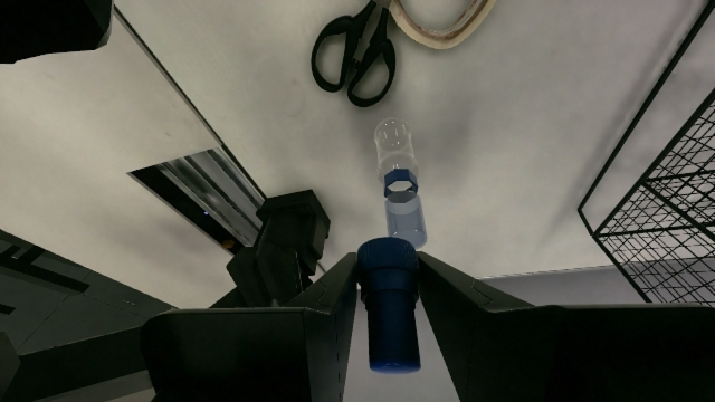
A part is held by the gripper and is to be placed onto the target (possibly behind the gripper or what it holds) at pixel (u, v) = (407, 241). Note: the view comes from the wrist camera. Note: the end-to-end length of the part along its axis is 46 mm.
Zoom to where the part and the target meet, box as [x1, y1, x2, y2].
[280, 182, 500, 402]
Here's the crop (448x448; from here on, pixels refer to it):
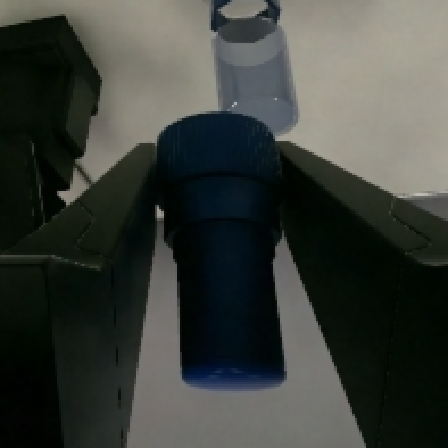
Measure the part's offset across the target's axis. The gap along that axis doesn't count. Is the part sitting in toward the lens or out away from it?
in
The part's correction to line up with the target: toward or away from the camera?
Away
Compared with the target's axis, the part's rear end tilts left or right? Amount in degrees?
1 deg right
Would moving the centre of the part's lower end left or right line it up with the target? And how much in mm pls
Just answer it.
11.5 mm right
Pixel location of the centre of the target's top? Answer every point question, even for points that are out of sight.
[259, 120]
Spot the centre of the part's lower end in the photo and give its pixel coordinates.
[214, 145]
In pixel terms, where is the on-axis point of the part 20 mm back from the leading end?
[221, 231]
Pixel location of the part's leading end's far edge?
[219, 173]
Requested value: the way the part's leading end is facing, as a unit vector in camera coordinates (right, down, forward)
[0.02, -0.72, 0.70]
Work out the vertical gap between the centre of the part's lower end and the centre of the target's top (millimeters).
11.6
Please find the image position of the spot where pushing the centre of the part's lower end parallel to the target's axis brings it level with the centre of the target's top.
[212, 105]
